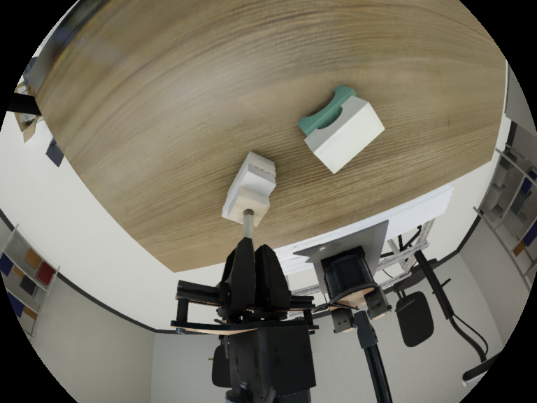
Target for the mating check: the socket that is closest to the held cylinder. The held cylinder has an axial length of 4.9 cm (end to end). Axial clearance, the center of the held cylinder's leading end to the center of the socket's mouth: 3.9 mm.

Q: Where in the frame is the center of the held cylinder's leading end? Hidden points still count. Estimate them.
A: (248, 217)
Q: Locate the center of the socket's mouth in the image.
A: (248, 213)
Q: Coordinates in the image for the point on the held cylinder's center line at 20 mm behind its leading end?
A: (248, 236)
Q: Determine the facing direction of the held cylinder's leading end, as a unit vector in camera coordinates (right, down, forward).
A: [-0.07, -0.72, 0.69]
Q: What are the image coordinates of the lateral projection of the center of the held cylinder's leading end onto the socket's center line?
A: (248, 216)
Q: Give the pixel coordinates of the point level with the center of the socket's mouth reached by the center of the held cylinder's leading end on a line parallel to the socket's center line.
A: (248, 214)
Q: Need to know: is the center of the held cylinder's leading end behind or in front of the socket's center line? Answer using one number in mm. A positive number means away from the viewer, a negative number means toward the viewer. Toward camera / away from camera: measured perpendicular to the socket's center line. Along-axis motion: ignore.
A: 2
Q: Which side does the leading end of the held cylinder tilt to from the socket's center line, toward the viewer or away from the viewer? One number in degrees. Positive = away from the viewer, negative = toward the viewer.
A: -7
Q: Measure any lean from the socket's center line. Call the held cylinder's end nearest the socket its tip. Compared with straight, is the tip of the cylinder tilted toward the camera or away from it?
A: The tip is tilted 7° toward the camera.
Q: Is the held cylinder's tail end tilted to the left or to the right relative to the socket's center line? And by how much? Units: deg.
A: Left, 1 degree
